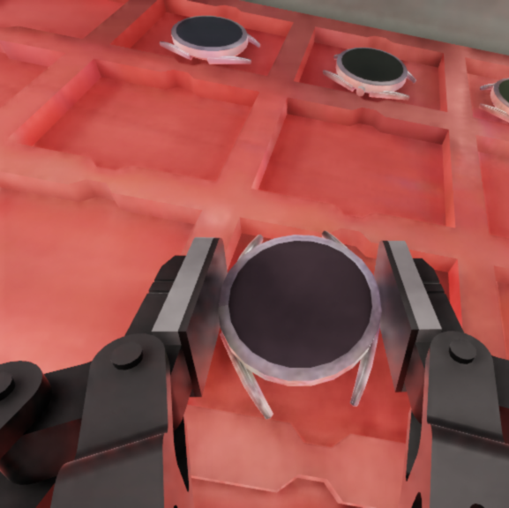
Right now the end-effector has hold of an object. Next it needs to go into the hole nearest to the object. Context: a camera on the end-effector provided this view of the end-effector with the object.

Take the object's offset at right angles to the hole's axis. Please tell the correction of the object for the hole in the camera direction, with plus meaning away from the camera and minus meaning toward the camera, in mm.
+8.8 mm
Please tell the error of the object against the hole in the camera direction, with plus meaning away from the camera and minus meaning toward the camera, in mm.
-8.8 mm
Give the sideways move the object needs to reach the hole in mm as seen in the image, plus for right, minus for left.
+11.8 mm
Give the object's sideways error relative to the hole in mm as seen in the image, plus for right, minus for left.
-11.8 mm
